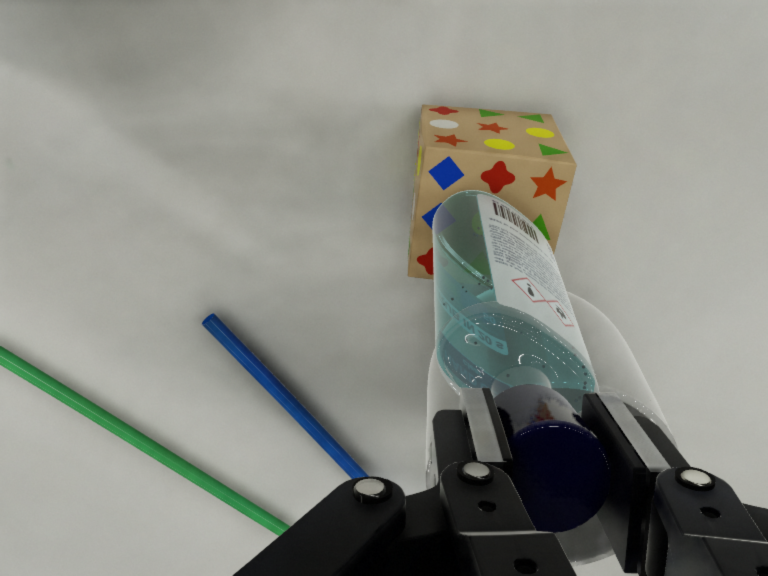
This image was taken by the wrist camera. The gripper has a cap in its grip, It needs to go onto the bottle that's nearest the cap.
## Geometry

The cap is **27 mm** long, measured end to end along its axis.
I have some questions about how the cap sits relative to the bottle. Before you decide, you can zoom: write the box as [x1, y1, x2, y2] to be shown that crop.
[430, 316, 690, 576]
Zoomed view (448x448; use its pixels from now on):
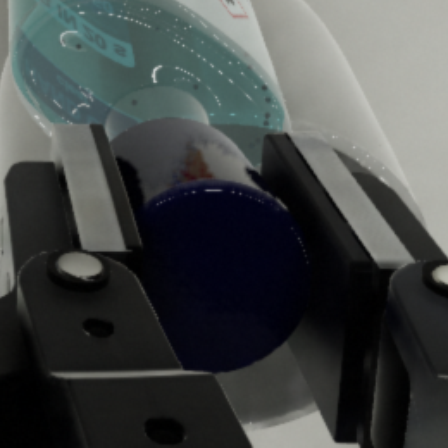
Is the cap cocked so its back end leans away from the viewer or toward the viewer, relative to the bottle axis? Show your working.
If it were straight, the cap would be seen about 42° from end-on
It's seen about 24° from end-on
Its back end leans 42 - 24 = 18° toward the viewer, so its leading end points away from the viewer
Answer: Toward
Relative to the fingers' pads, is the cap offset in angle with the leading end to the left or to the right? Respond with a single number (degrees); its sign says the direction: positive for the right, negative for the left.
0
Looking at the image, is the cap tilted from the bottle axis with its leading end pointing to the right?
No
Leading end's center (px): (168, 199)
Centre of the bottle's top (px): (157, 128)
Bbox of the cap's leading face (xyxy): [83, 117, 254, 279]
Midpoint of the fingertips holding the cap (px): (173, 198)
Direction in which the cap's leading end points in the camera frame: [0.01, -0.17, 0.99]
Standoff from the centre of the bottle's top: 16.1 mm
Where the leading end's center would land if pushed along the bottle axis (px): (154, 127)
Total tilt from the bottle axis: 20 deg
